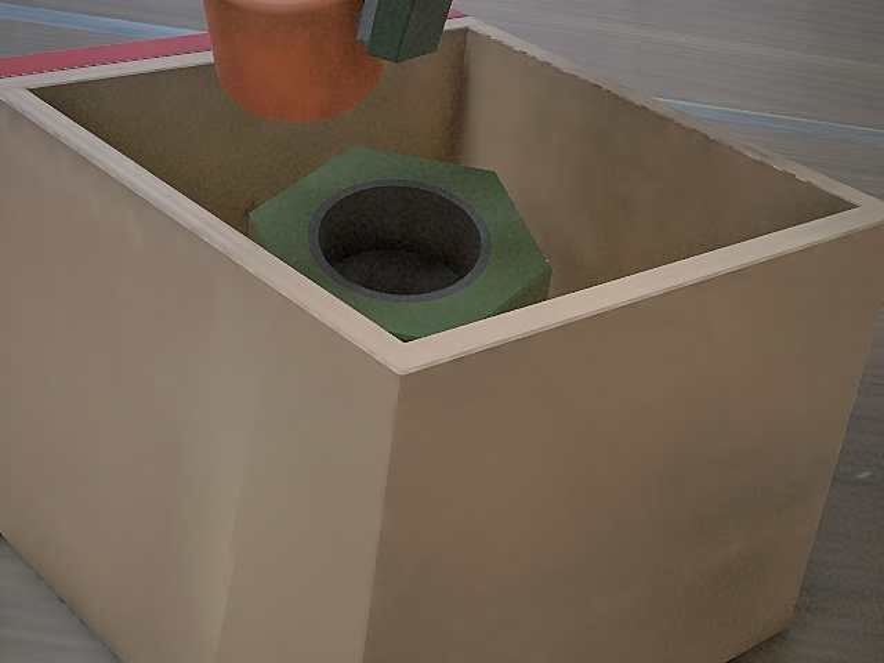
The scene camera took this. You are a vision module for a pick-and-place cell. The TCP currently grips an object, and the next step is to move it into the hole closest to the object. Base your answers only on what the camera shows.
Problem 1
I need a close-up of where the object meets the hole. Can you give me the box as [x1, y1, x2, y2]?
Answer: [10, 0, 540, 530]
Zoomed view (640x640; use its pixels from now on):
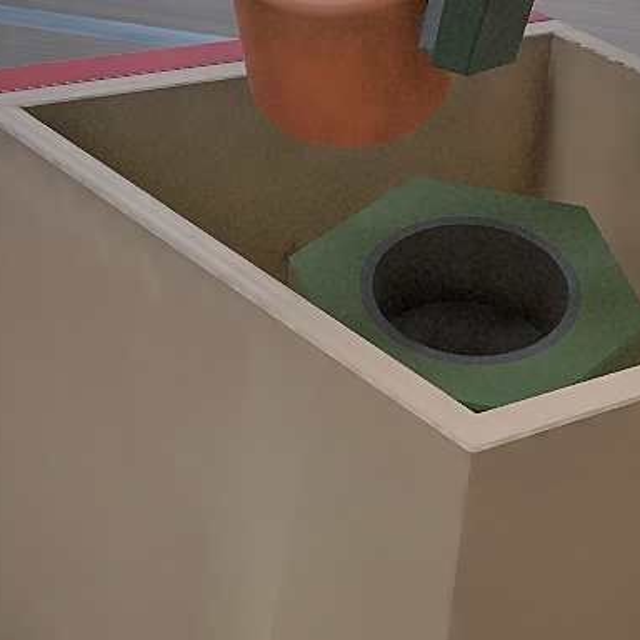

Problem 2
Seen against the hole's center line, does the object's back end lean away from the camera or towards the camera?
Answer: Towards

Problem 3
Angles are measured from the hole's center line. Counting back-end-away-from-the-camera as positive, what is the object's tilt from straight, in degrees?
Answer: -14.9 degrees

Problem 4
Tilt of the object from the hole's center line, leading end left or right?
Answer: Right

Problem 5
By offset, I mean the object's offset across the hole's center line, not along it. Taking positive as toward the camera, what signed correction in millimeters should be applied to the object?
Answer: +6.0 mm

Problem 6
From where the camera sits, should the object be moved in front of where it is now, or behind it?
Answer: in front
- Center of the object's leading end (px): (351, 65)
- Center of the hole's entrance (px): (470, 287)
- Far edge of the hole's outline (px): (472, 224)
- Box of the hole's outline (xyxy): [372, 224, 568, 356]
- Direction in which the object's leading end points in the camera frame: [0.00, 0.50, 0.86]
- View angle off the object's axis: 40.5°

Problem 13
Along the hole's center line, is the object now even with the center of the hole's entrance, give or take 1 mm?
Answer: No
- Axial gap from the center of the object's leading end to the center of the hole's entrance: 32.3 mm
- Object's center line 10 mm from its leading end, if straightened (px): (353, 0)
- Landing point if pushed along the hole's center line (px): (345, 251)
